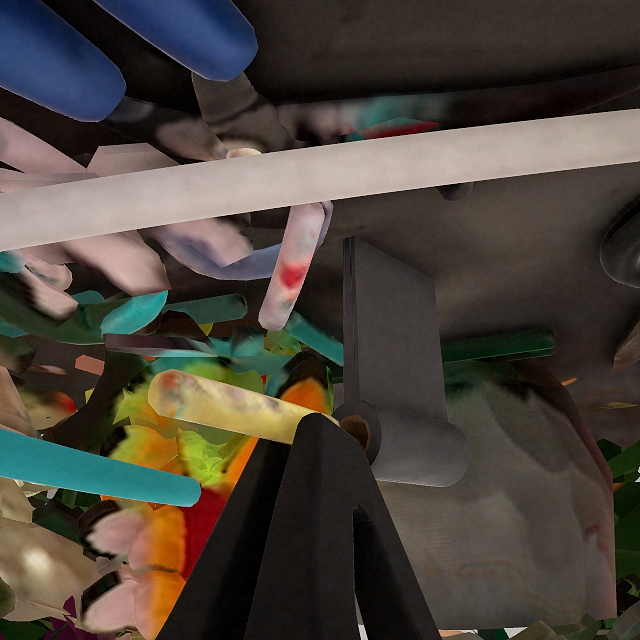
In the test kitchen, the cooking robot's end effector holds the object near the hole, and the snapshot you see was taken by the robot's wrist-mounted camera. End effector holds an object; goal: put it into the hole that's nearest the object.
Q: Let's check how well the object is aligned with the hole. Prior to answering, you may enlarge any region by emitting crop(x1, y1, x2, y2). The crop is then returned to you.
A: crop(200, 340, 440, 580)
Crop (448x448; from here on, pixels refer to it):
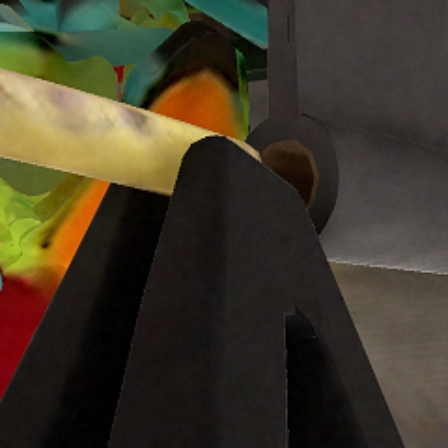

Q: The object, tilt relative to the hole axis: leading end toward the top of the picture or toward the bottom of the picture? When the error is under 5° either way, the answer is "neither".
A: neither

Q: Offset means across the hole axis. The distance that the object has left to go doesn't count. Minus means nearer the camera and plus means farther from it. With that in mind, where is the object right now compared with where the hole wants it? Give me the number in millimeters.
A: -2 mm

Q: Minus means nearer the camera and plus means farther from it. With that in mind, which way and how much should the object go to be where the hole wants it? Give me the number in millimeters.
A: +2 mm

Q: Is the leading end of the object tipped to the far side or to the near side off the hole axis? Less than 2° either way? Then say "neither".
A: neither

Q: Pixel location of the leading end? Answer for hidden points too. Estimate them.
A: x=249, y=179

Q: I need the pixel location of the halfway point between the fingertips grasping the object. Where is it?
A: x=209, y=174

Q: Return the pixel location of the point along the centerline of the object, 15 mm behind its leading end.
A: x=131, y=148

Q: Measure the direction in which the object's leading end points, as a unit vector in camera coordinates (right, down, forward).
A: [0.67, 0.30, 0.67]

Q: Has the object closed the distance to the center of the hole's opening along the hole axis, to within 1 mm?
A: no

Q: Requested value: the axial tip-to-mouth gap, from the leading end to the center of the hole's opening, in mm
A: 7 mm

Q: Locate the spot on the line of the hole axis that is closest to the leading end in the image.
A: x=235, y=173

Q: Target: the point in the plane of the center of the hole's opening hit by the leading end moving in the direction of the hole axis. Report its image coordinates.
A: x=297, y=188
